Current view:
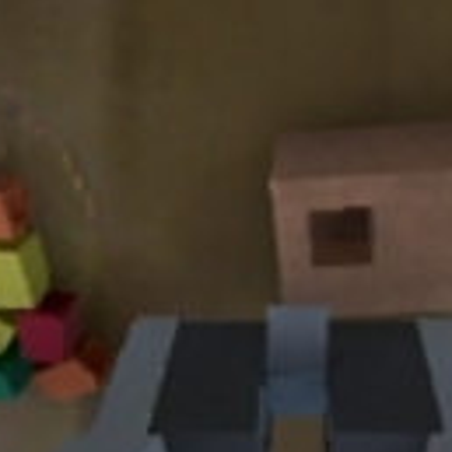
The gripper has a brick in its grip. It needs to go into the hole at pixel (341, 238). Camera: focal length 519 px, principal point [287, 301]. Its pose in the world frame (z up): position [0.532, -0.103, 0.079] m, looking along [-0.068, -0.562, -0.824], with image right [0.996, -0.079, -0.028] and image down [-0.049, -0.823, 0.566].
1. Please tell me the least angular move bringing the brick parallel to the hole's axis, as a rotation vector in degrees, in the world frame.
[-5, 0, 0]
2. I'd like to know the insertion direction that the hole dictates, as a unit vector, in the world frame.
[0.00, 0.00, -1.00]
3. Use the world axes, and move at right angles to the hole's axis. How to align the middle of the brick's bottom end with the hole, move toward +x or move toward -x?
+x
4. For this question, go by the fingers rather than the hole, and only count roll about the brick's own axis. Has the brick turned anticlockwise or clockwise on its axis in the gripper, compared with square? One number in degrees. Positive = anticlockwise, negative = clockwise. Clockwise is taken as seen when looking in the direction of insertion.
1
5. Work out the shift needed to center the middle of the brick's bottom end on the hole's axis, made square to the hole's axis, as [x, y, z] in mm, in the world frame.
[6.1, 9.0, 0.0]
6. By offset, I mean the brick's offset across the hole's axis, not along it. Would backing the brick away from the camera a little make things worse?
Yes
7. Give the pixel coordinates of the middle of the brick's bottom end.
[298, 328]
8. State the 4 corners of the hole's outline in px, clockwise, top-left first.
[307, 210], [374, 206], [373, 264], [310, 267]
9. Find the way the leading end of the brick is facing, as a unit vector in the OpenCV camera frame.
[0.03, -0.63, 0.77]
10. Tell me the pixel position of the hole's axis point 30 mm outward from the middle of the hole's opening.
[362, 409]
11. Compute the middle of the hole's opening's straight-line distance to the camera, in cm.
6.8 cm
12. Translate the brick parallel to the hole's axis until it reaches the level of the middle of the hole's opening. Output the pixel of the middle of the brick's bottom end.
[298, 298]
